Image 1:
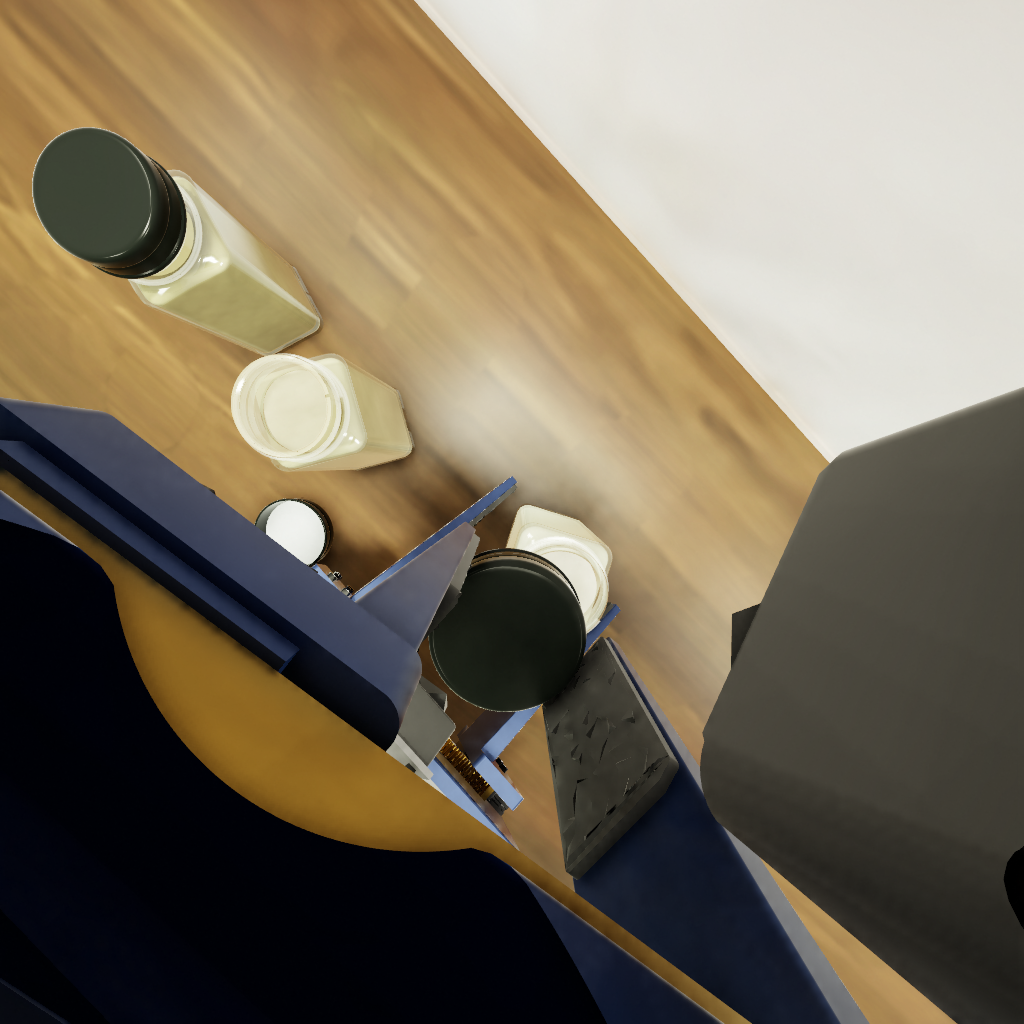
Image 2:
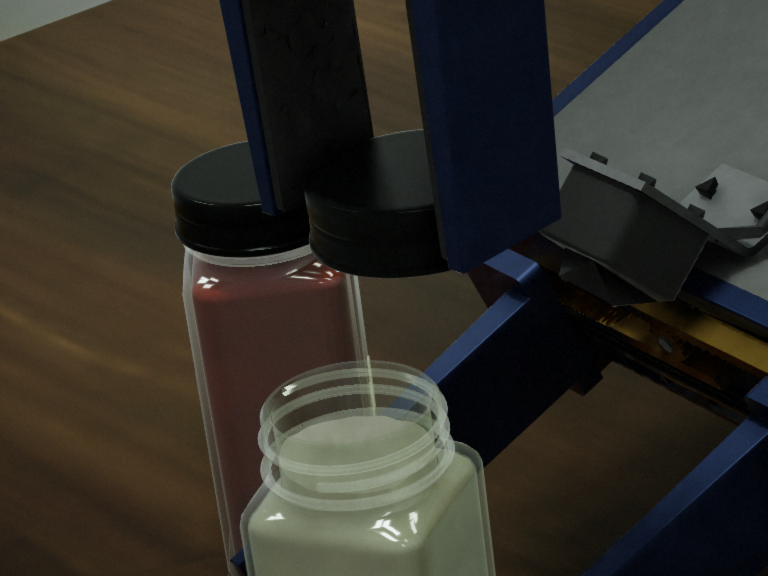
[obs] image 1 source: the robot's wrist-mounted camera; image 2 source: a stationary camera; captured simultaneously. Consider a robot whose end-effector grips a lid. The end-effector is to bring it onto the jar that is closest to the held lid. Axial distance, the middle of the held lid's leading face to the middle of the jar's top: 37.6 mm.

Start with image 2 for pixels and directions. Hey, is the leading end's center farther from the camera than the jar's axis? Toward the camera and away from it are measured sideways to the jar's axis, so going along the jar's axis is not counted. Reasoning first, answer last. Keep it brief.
Image 2: leading end at (418, 230), jar at (349, 401)
Image 1: leading end at (507, 620), jar at (559, 594)
Let g be the gap along the axis, d the offset away from image 2's camera, and s the offset to the right in image 2
s ≈ 17.4 mm
In image 2 it looks 30.0 mm out along the axis: 0.88 g + 0.47 d - 0.01 s = 30.0
In image 1 it looks 2.5 mm out along the axis: 0.3 g + 0.94 d - 0.16 s = 2.5
Solving: g = 37.7 mm, d = -6.4 mm
Answer: No
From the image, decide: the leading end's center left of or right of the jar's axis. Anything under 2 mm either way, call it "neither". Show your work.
Leading end at (418, 230), jar at (349, 401)
Gap along the axis ≈ 37.6 mm
Pushed straight on, it lands at (440, 405)
Its miss has a component of 89.3 px right
Scale that way ≈ 5.13 px/mm
Offset = 89.3 / 5.13 = 17.4 mm
Answer: Right
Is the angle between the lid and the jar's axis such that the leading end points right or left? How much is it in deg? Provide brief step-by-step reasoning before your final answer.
Leading end at (418, 230)
10 mm back along its center line: (411, 182)
If it were straight, that would be at (412, 182)
The difference has a component of 1.2 px left
At about 5.37 px/mm, that's 1.2 / 5.37 = 0.2 mm
Its back end leans asin(0.2 / 10) = 1° that way, so its leading end points right
Answer: 1 deg right
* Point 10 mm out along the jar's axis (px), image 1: (562, 602)
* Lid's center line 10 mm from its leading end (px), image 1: (507, 634)
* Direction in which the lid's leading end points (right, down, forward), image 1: [-0.01, -0.11, 0.99]
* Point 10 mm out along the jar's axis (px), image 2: (343, 356)
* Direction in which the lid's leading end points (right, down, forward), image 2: [0.14, 0.89, 0.43]
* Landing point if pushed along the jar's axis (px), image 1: (509, 584)
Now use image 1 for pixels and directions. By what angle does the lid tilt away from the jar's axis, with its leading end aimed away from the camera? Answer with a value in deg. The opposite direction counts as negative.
0
